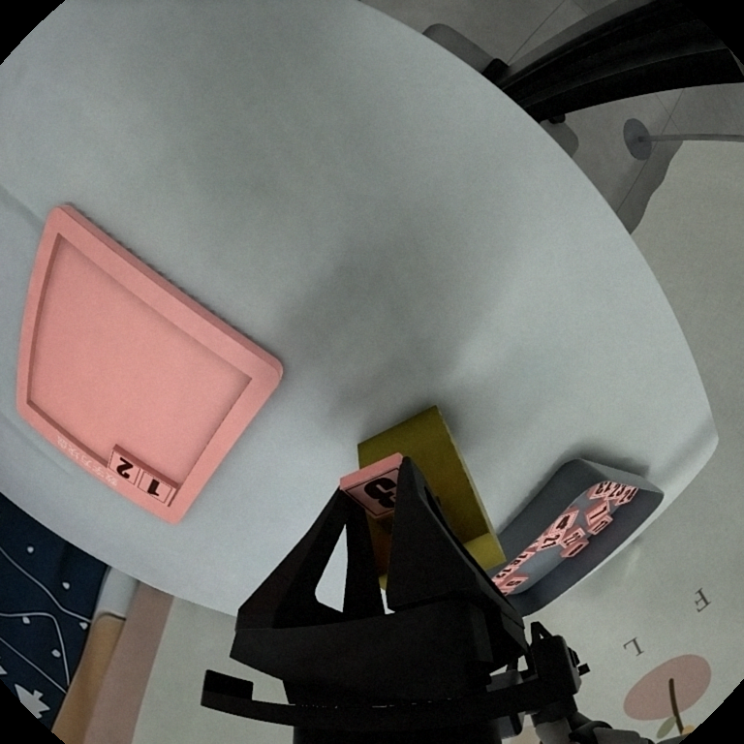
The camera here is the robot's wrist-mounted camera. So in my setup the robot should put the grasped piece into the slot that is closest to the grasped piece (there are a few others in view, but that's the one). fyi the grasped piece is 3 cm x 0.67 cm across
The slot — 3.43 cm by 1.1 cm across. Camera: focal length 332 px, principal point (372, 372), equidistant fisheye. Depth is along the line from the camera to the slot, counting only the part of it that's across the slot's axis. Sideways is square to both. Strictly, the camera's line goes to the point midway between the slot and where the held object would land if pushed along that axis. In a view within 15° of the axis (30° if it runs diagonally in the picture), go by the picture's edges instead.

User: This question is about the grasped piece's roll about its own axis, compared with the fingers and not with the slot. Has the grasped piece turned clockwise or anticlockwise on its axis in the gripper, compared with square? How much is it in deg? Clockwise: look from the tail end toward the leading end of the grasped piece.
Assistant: anticlockwise, 0.6 deg
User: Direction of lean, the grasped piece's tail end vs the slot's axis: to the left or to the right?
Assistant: left
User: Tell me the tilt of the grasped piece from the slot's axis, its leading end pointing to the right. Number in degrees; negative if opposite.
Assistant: 3.8
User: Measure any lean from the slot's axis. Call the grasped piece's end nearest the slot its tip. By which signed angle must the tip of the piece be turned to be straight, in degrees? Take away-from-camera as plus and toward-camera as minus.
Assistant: -2.9°
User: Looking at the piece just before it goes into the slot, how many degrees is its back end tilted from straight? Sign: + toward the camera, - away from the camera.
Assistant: +2.9°
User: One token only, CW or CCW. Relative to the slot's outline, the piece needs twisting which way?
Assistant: CCW
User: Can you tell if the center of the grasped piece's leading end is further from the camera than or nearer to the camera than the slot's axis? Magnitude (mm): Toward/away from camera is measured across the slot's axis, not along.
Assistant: further, 4 mm
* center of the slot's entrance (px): (408, 517)
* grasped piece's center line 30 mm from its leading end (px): (368, 471)
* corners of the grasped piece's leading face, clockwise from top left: (374, 508), (428, 485), (431, 497), (375, 519)
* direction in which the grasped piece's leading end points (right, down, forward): [0.52, 0.69, 0.50]
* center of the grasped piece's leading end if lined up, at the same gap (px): (402, 511)
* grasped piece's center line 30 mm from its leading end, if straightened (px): (370, 466)
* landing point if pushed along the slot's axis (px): (407, 510)
